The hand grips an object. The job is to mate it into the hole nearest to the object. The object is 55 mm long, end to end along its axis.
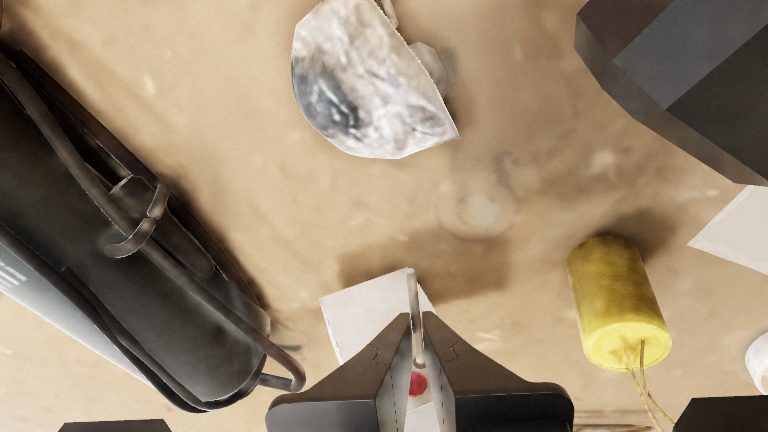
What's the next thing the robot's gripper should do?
Shift the object 4.5 mm left and 1.6 mm to the far side. Then slide it straight in.
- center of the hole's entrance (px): [412, 383]
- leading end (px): [420, 364]
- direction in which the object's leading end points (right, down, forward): [0.11, 0.79, 0.60]
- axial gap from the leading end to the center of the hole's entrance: 15.8 mm
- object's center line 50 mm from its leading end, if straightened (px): [411, 281]
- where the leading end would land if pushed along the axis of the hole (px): [423, 385]
